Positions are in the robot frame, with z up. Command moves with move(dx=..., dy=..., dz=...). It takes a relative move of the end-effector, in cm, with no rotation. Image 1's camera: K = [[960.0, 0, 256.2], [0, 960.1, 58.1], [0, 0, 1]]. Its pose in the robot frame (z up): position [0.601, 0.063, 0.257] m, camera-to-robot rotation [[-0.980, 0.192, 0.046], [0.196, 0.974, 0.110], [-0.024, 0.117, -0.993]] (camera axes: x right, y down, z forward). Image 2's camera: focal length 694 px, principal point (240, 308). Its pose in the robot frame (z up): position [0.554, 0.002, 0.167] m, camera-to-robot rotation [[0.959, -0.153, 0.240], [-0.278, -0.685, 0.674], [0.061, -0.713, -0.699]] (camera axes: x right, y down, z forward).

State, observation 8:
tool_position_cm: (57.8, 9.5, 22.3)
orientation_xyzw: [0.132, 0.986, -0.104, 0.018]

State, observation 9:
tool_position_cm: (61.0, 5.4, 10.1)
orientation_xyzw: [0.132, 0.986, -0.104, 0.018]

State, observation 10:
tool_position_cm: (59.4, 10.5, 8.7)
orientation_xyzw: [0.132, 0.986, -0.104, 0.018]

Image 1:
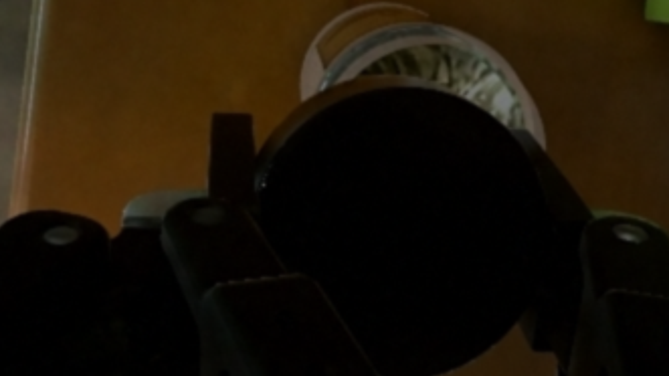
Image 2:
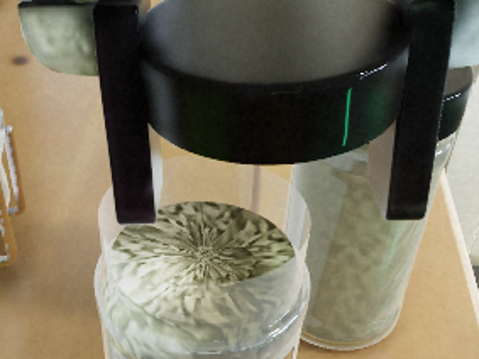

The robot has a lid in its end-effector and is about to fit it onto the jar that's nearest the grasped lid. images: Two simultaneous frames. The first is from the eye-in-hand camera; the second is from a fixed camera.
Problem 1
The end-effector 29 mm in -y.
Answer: move(dx=0.0, dy=-2.9, dz=0.0)
